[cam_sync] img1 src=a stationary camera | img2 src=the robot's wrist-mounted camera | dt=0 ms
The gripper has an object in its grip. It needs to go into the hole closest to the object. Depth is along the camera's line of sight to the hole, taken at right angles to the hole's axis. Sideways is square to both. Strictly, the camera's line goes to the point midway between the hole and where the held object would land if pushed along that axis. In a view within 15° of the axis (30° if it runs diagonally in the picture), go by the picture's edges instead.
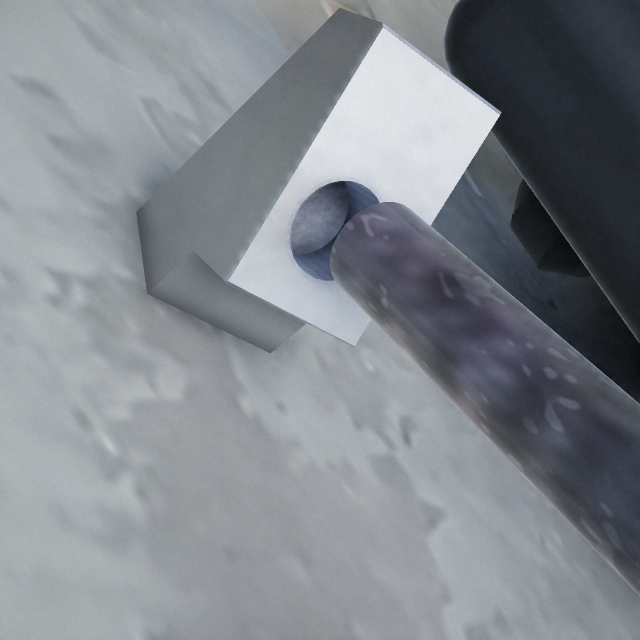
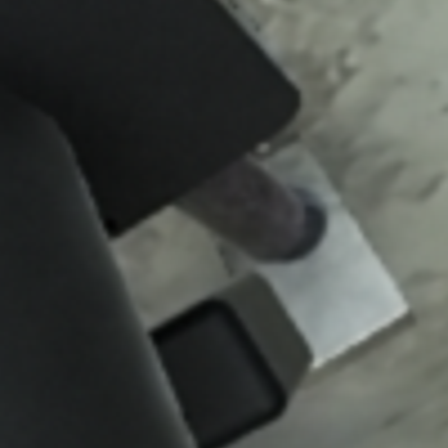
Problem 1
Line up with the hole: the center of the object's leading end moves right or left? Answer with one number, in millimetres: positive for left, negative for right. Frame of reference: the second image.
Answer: -3.6

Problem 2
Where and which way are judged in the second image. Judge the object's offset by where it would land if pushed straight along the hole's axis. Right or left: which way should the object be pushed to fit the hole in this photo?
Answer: It should be pushed to the right.

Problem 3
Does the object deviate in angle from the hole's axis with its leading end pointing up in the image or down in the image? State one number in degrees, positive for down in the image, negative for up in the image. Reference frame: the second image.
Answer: 2.9

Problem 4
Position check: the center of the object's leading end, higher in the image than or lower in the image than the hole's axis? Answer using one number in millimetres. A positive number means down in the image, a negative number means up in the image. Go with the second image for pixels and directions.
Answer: 3.2

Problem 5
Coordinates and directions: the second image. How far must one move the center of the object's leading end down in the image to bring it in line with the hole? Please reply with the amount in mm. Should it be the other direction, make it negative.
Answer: -3.2
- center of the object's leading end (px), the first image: (374, 247)
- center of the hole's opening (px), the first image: (337, 231)
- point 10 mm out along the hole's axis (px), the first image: (356, 244)
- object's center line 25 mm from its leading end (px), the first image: (429, 299)
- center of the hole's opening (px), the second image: (285, 223)
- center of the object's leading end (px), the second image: (269, 225)
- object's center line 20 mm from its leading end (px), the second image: (245, 206)
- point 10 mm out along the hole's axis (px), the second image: (280, 214)
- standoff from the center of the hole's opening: 10.5 mm
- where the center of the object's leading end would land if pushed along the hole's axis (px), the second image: (276, 234)
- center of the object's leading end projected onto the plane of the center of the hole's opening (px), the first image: (354, 233)
